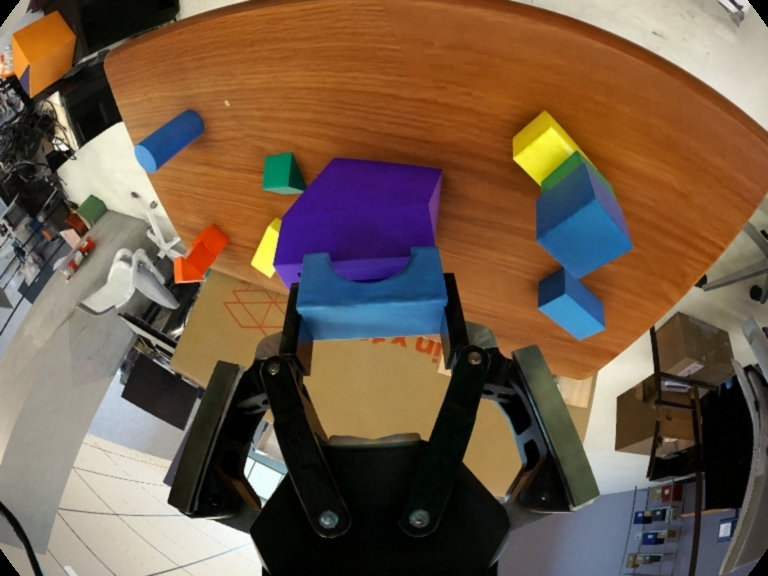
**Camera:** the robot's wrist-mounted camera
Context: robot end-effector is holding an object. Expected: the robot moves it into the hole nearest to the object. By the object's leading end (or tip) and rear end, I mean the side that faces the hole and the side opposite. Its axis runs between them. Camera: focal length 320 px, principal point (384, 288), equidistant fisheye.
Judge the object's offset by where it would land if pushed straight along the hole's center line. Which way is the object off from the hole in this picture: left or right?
right
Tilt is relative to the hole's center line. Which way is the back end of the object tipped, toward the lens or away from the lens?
Toward the lens
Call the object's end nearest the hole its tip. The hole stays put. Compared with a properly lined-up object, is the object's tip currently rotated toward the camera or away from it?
The tip is rotated 5° away from the camera.
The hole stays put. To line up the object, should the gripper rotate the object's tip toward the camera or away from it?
Rotate the tip 5° toward the camera.
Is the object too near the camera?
Yes
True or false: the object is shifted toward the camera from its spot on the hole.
True
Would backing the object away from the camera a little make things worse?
No
